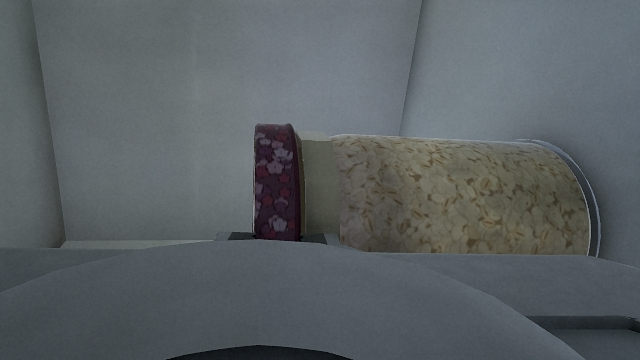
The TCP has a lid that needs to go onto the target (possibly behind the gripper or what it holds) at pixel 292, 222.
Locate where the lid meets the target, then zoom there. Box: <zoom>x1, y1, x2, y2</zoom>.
<zoom>80, 20, 420, 360</zoom>
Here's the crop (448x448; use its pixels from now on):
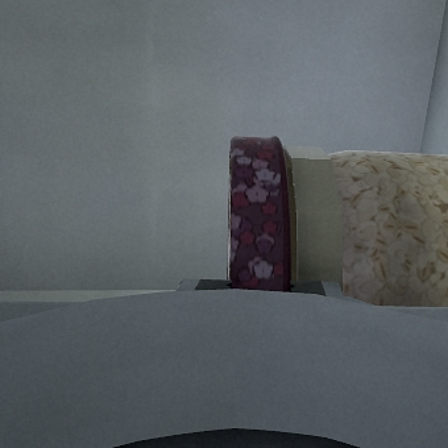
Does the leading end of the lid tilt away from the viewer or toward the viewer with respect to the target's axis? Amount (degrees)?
toward, 1 deg
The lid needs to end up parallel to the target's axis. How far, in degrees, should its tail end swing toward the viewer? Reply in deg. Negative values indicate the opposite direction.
1
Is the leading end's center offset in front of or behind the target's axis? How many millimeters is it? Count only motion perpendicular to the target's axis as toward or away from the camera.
Unclear from this view: somewhere between 4.0 mm in front and 14.0 mm behind. I'd look again from closer, or from another side.
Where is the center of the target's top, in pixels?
[279, 266]
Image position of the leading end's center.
[275, 267]
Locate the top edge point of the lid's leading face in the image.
[275, 139]
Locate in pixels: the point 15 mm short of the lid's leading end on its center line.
[236, 268]
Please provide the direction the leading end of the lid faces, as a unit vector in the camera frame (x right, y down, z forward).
[0.98, 0.02, 0.18]
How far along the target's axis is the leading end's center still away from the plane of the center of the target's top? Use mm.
1.7 mm
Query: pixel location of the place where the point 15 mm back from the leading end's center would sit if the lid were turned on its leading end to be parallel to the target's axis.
[236, 267]
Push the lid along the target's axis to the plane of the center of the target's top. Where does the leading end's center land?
[279, 268]
